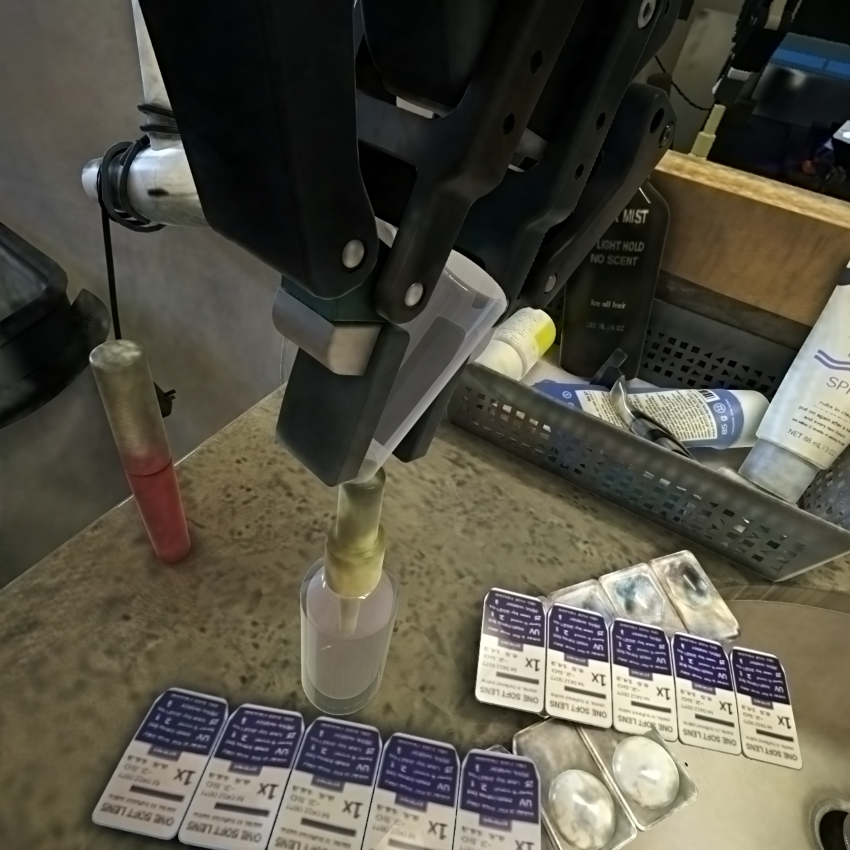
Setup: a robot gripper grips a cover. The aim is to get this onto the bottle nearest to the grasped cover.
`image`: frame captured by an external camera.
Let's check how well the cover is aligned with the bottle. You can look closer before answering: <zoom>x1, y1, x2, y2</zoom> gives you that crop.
<zoom>190, 300, 440, 550</zoom>
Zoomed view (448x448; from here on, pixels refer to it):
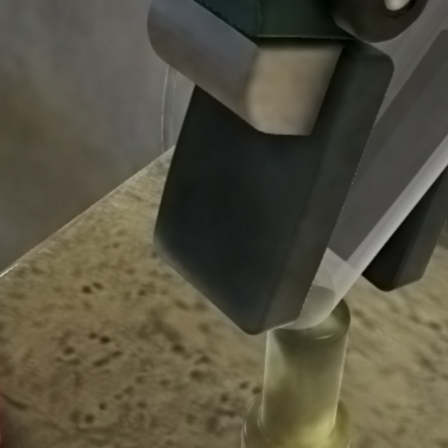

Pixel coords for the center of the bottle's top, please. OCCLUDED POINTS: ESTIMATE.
[310, 311]

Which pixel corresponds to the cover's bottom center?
[268, 268]

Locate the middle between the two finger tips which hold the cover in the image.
[289, 265]

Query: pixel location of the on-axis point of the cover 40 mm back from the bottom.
[426, 45]

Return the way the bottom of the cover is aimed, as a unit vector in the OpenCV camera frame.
[-0.54, 0.68, 0.50]

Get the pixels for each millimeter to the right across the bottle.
6.9

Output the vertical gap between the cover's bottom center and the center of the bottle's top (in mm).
9.2 mm

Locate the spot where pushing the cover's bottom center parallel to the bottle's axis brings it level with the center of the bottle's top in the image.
[266, 313]

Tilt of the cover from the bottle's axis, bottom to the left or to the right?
Left

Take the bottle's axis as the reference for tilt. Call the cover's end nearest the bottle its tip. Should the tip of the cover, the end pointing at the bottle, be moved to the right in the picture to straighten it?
Yes

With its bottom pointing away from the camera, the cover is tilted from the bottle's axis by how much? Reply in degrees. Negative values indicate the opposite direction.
-5.0

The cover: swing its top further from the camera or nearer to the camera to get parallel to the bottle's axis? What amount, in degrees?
Nearer, 5.0 degrees

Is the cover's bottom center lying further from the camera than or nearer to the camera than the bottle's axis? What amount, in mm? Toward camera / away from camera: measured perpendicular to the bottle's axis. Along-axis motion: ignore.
Nearer, 0.8 mm
